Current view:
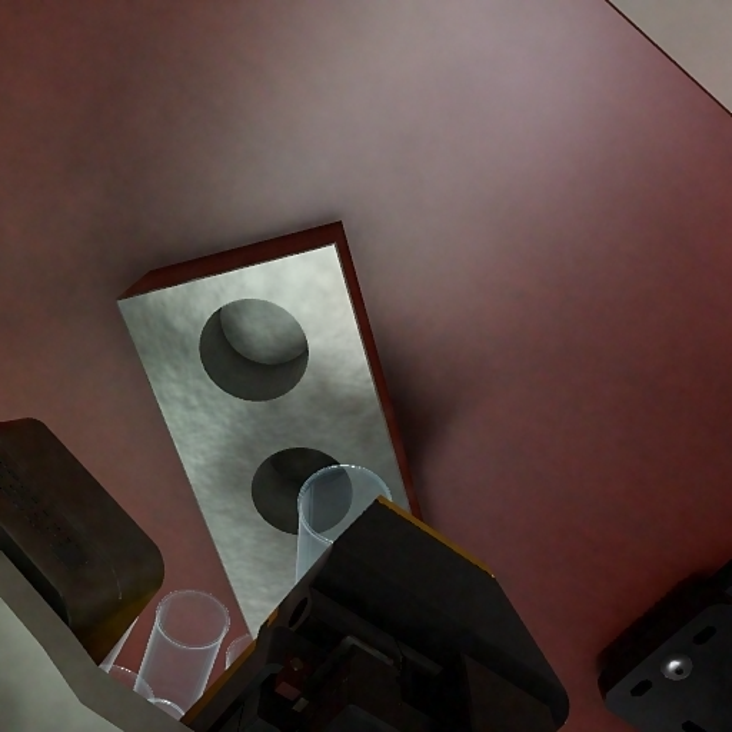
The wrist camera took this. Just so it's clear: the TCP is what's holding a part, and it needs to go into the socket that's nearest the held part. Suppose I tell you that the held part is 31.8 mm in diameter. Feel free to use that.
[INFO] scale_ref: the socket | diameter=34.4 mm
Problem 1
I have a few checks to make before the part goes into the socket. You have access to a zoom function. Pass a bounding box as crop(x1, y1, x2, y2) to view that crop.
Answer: crop(180, 310, 540, 670)
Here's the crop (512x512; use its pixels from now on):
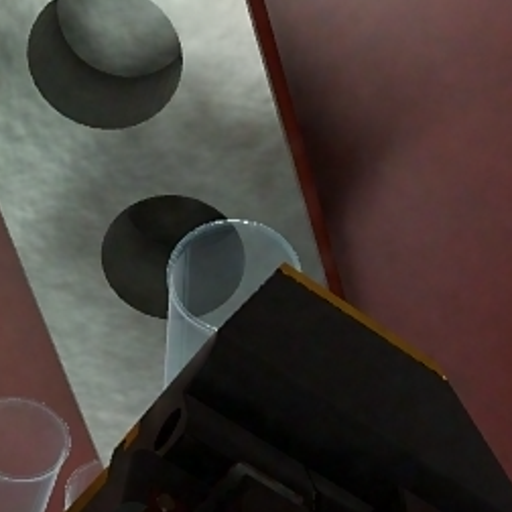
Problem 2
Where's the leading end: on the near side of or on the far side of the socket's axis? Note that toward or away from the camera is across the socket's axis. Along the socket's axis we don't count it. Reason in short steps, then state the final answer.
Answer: Leading end at [234, 276], socket at [173, 259]
Gap along the axis ≈ 2.9 mm
Pushed straight in, it lands at [234, 270]
Its miss has a component of 3.9 px to the far side
Scale that way ≈ 3.6 px/mm
Offset = 3.9 / 3.6 = 1.1 mm
Answer: far side
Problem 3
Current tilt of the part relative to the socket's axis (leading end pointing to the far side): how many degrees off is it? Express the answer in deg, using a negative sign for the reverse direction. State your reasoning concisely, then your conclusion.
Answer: If it were straight, the part would be seen about 33° from end-on
It's seen about 33° from end-on
Its tail end leans 33 - 33 = 0°
Answer: 0
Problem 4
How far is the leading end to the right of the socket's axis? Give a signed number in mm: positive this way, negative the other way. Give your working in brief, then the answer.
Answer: Leading end at [234, 276], socket at [173, 259]
Gap along the axis ≈ 2.9 mm
Pushed straight in, it lands at [234, 270]
Its miss has a component of 62.6 px right
Scale that way ≈ 4.18 px/mm
Offset = 62.6 / 4.18 = 15.0 mm
Answer: 15.0
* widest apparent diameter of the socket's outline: 145 px
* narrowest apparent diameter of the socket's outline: 124 px
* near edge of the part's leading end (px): [242, 218]
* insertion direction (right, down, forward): [0.01, -0.37, 0.93]
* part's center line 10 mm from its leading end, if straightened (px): [232, 301]
